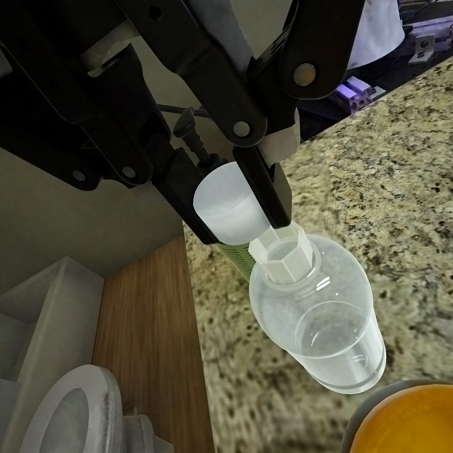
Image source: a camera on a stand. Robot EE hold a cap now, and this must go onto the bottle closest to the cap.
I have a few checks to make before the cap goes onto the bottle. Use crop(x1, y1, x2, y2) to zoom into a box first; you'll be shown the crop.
crop(170, 160, 330, 320)
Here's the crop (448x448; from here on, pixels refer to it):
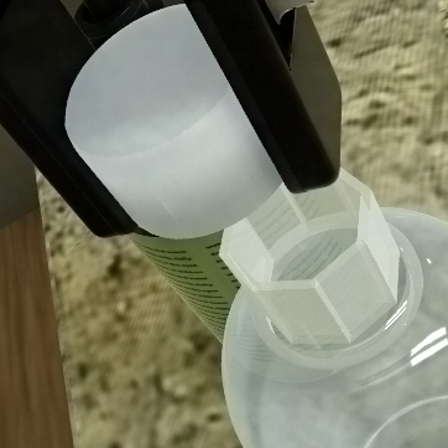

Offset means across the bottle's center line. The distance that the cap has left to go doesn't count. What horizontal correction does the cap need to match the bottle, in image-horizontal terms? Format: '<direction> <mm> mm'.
right 5.4 mm

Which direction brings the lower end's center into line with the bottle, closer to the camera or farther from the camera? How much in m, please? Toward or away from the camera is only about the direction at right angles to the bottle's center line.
Closer, 0.0123 m

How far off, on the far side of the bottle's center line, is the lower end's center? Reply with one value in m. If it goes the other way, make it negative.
0.0123
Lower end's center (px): (208, 158)
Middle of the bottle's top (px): (293, 223)
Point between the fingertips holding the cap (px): (218, 168)
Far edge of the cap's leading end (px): (177, 108)
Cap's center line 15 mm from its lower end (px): (161, 90)
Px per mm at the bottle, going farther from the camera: 5.3
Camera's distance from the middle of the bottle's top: 11.0 cm
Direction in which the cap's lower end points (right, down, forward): [0.47, 0.59, 0.66]
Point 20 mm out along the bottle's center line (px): (239, 134)
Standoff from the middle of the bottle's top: 0.0085 m
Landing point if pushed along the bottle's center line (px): (230, 192)
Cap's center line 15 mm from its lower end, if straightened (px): (162, 90)
